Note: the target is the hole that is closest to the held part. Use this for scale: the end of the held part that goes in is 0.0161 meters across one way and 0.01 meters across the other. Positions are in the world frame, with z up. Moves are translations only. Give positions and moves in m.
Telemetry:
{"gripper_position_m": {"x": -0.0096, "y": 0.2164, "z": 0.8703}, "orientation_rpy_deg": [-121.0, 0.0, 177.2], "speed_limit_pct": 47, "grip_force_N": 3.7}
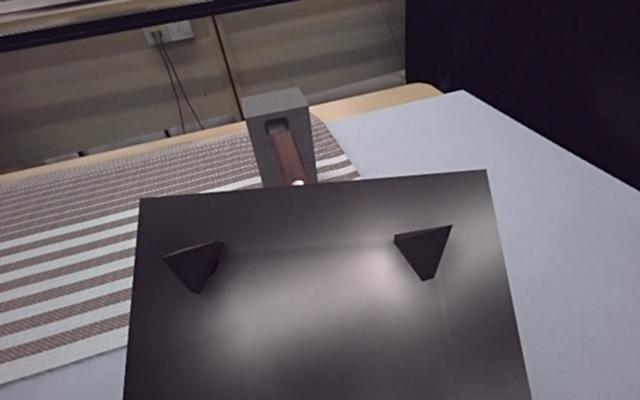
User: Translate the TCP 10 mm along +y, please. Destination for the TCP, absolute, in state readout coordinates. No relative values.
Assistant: {"x": -0.0096, "y": 0.2264, "z": 0.8703}

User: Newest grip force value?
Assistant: 3.7 N
